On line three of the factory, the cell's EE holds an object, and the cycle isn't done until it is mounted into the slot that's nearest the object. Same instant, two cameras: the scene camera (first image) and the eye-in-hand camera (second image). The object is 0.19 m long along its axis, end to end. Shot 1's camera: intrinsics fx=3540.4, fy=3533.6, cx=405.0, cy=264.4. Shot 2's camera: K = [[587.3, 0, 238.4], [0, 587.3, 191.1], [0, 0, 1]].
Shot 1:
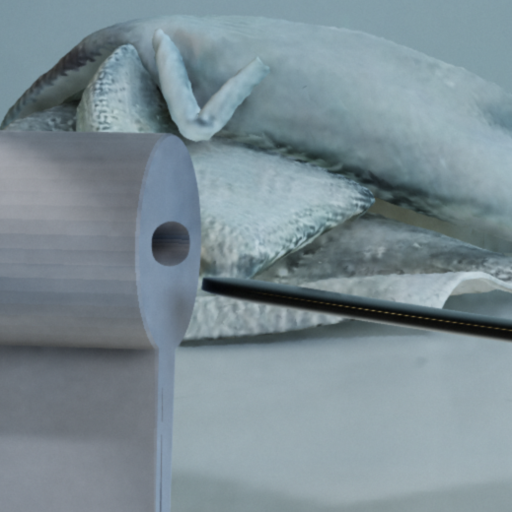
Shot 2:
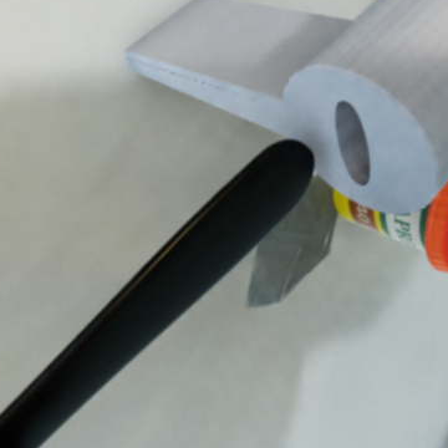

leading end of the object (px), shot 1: (202, 283)
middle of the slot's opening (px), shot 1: (171, 243)
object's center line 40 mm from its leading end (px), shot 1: (434, 316)
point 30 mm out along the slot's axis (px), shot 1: (342, 248)
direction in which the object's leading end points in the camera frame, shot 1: [-0.98, -0.14, 0.11]
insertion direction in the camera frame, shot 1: [-0.98, -0.02, 0.22]
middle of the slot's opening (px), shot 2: (352, 145)
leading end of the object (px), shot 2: (309, 152)
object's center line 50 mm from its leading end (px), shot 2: (127, 327)
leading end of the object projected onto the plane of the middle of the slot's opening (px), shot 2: (326, 135)
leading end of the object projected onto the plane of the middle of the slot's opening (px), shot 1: (170, 282)

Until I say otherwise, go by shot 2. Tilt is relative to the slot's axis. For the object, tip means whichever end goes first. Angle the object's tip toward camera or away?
away

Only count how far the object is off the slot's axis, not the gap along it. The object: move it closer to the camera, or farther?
Closer

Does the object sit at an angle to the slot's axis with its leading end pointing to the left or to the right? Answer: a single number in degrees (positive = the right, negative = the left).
1

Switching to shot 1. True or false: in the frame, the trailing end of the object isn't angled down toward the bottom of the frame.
False

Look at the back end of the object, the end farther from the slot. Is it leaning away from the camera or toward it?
Away

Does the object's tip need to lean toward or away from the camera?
It needs to lean away from the camera.
